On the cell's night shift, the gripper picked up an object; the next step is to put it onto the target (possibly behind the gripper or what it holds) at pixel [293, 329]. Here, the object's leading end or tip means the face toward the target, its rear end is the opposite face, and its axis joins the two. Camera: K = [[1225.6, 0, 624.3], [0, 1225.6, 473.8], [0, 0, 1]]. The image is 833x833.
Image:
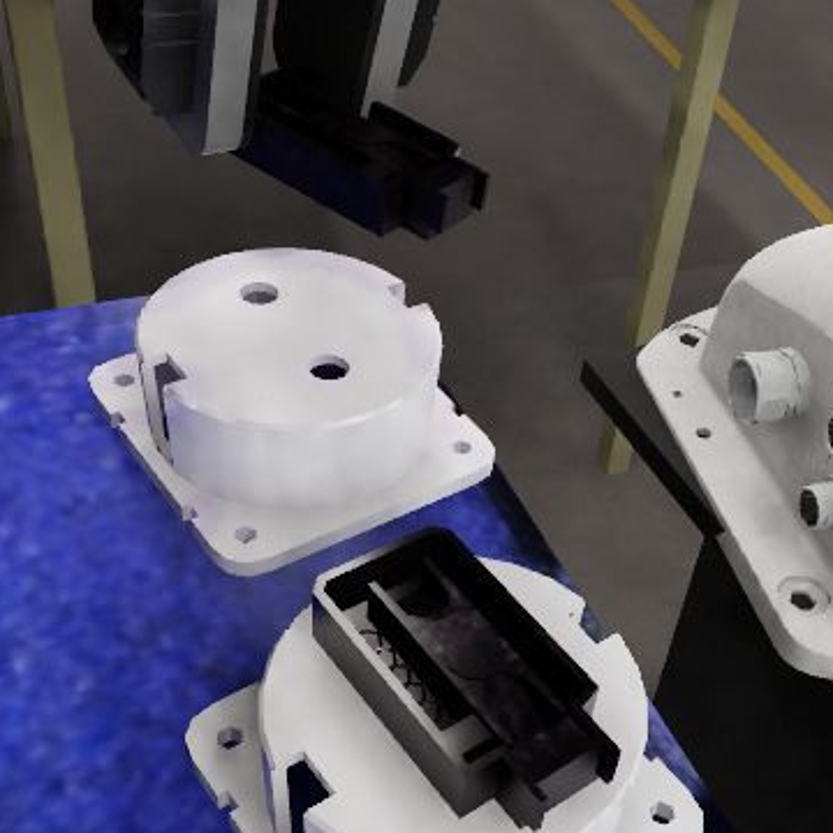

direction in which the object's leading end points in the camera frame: [-0.25, 0.72, 0.65]
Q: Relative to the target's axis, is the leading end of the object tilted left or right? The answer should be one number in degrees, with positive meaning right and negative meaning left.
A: -4
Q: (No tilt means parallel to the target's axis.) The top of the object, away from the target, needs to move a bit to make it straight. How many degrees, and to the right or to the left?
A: 4° to the left
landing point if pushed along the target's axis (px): [346, 283]
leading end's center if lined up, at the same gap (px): [291, 218]
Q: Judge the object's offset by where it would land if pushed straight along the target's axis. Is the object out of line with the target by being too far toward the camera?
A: No
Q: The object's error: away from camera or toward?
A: Away from the camera.
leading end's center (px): [349, 175]
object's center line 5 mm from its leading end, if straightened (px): [350, 142]
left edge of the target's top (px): [134, 323]
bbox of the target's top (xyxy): [135, 247, 443, 426]
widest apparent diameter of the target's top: 309 px
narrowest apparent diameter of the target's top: 179 px
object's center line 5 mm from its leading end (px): [353, 143]
